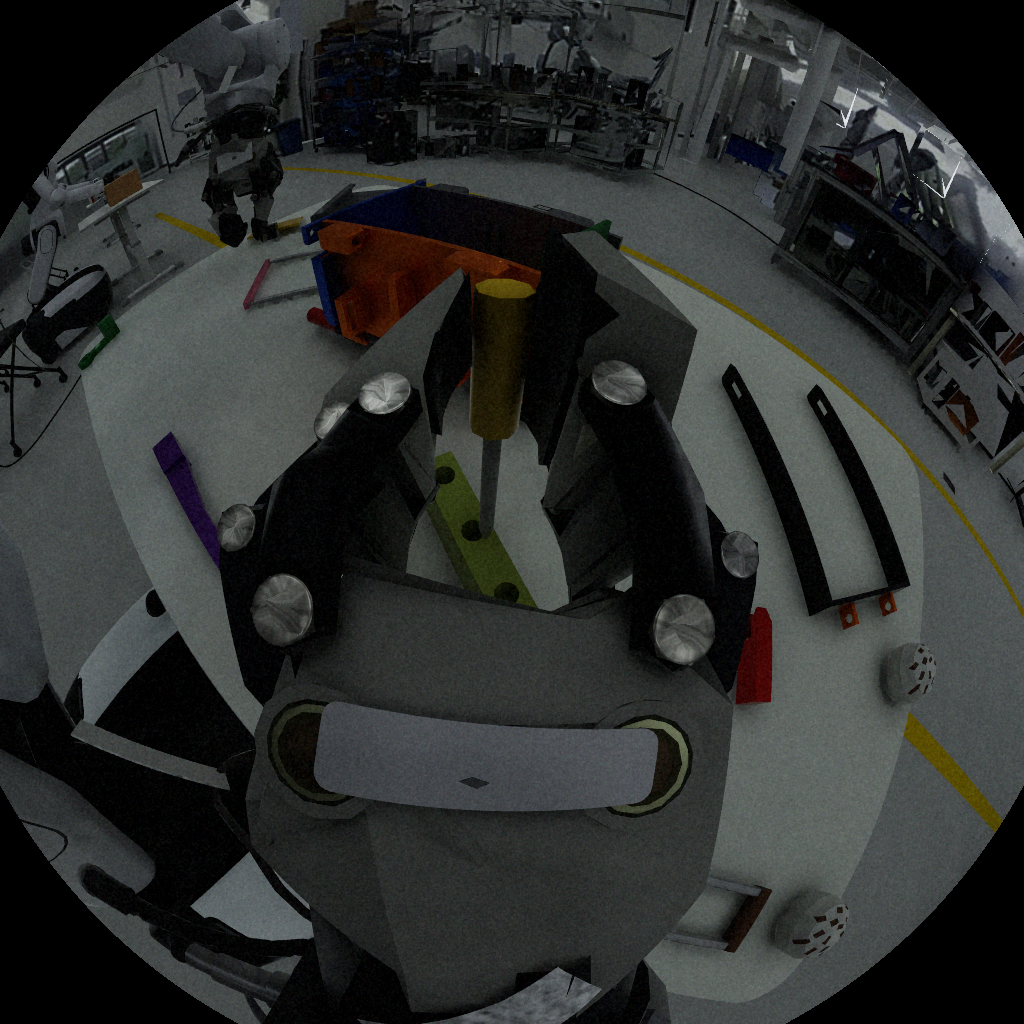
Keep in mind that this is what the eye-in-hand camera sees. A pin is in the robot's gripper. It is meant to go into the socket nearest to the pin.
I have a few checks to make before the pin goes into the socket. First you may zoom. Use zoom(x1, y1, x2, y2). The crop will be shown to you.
zoom(440, 490, 560, 610)
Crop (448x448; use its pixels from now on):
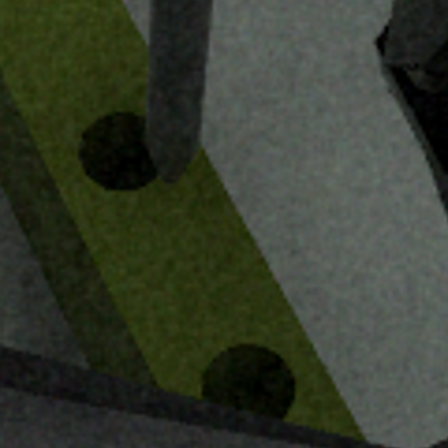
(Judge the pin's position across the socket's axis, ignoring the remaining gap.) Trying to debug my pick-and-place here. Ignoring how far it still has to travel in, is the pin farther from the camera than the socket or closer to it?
Closer
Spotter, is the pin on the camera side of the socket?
Yes
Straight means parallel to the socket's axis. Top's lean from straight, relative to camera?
9° away from the camera.
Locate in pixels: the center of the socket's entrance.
(122, 151)
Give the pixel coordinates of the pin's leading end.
(170, 177)
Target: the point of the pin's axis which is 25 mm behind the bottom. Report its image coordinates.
(179, 34)
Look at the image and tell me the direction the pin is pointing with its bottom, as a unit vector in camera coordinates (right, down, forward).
[-0.09, 0.62, 0.78]
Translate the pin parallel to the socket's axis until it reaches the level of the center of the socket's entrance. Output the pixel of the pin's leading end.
(168, 198)
